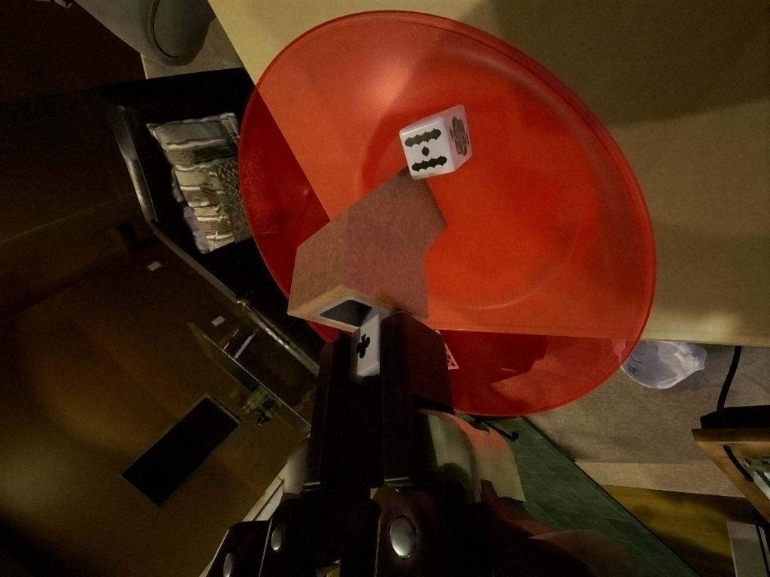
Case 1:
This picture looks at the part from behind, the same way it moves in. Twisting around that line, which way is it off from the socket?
Counterclockwise.
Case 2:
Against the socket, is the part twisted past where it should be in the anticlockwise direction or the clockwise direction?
anticlockwise
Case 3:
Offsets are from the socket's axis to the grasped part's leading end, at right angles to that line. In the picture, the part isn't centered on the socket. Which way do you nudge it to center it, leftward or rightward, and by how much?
Leftward, 9.5 mm
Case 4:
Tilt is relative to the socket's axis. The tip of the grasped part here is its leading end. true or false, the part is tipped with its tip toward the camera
false
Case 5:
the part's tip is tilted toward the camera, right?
no
